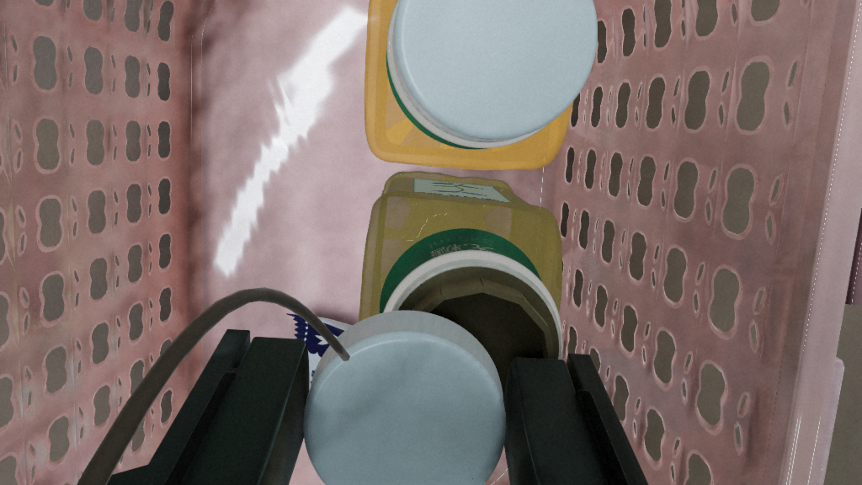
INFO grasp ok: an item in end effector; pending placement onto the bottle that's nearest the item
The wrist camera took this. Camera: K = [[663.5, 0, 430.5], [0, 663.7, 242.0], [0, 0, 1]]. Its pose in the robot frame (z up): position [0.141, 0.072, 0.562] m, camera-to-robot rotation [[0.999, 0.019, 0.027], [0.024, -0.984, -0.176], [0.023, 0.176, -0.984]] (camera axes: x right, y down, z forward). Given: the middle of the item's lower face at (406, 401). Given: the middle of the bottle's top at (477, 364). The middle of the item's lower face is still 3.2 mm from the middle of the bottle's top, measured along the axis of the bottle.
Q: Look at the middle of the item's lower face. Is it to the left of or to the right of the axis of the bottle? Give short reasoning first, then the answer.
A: Leading end at (406, 401), bottle at (477, 364)
Gap along the axis ≈ 3.2 mm
Pushed straight on, it lands at (406, 395)
Its miss has a component of 73.2 px to the left
Scale that way ≈ 4.83 px/mm
Offset = 73.2 / 4.83 = 15.2 mm
Final answer: left
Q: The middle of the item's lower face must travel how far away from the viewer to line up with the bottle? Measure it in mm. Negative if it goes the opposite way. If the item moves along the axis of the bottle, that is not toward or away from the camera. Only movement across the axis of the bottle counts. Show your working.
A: Leading end at (406, 401), bottle at (477, 364)
Gap along the axis ≈ 3.2 mm
Pushed straight on, it lands at (406, 395)
Its miss has a component of 23.2 px away from the viewer
Scale that way ≈ 4.58 px/mm
Offset = 23.2 / 4.58 = 5.1 mm
Final answer: -5.1
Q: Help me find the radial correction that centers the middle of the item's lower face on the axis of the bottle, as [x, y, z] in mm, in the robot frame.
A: [14.4, 6.9, 0.0]
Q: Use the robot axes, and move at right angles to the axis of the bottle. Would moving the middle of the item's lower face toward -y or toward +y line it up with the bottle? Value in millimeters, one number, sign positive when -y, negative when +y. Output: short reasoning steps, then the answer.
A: Move to the right ≈ 15.1 mm, along [0.99, 0.12, 0.00]
Move away from the viewer ≈ -5.1 mm, along [0.12, -0.99, 0.00]
y: 15.1 × 0.12 + -5.1 × -0.99 = 6.9 mm
Final answer: -6.9
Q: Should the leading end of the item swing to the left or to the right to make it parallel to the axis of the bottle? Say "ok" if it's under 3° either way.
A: ok
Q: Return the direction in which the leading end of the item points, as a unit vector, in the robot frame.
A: [0.02, 0.02, -1.00]
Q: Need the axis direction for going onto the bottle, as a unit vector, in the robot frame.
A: [0.00, 0.00, -1.00]
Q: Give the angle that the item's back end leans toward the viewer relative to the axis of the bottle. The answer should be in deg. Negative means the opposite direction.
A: -1
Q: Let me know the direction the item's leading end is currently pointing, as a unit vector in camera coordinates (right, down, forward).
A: [-0.01, -0.19, 0.98]
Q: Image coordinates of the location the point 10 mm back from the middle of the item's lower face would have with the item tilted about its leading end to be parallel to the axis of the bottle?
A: (405, 423)
